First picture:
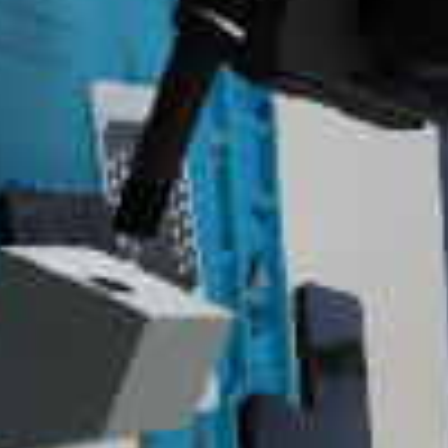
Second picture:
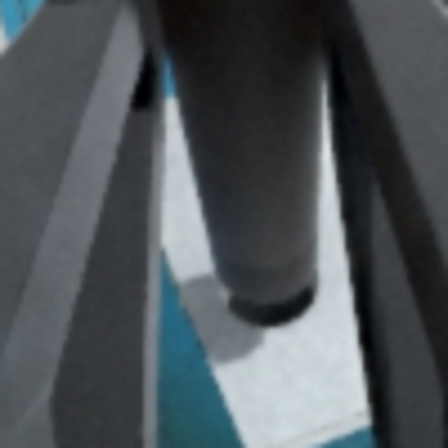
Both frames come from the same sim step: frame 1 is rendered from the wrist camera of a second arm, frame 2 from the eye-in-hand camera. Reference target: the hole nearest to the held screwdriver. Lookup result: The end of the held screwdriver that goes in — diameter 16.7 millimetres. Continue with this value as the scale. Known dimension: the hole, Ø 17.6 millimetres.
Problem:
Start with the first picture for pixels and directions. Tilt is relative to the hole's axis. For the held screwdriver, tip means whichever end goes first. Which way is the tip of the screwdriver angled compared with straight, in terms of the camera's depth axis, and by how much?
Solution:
Toward the camera, 5°
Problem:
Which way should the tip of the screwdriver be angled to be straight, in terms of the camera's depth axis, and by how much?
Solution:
Away from the camera, 5°
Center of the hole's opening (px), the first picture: (111, 284)
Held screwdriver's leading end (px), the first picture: (132, 235)
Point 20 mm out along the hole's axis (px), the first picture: (133, 232)
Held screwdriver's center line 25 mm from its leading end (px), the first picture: (156, 167)
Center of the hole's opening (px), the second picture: (268, 280)
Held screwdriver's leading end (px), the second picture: (265, 258)
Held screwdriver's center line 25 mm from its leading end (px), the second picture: (260, 200)
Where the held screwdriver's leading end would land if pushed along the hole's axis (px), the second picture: (268, 282)
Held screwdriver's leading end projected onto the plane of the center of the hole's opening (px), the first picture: (112, 285)
